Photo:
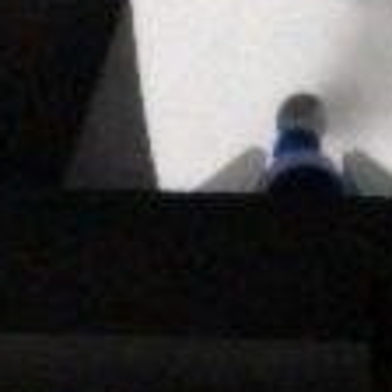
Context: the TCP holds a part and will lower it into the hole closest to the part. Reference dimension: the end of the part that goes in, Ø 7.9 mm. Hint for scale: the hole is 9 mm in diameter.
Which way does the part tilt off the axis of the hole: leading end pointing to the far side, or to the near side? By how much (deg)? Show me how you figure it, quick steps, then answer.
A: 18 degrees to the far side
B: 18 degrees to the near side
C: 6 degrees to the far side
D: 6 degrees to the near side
Leading end at [296, 153]
10 mm back along its center line: [299, 172]
If it were straight, that would be at [301, 179]
The difference has a component of 7.1 px to the near side
At about 6.92 px/mm, that's 7.1 / 6.92 = 1.0 mm
Its back end leans asin(1.0 / 10) = 6° that way, so its leading end points to the far side
Answer: C

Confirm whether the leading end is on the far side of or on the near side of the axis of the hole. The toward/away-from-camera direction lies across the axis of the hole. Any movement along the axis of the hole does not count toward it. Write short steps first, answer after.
Leading end at [296, 153], hole at [303, 121]
Gap along the axis ≈ 7.3 mm
Pushed straight in, it lands at [293, 136]
Its miss has a component of 12.1 px to the far side
Scale that way ≈ 6.18 px/mm
Offset = 12.1 / 6.18 = 2.0 mm
Answer: far side

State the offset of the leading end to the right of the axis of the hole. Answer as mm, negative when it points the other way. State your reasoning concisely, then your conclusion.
Leading end at [296, 153], hole at [303, 121]
Gap along the axis ≈ 7.3 mm
Pushed straight in, it lands at [293, 136]
Its miss has a component of 12.2 px left
Scale that way ≈ 5.89 px/mm
Offset = 12.2 / 5.89 = 2.1 mm
Answer: -2.1

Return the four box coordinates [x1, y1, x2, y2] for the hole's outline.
[277, 93, 329, 149]

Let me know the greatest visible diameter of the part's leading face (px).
54 px

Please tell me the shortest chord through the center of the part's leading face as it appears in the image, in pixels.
48 px

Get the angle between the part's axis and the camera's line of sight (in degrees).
15 degrees
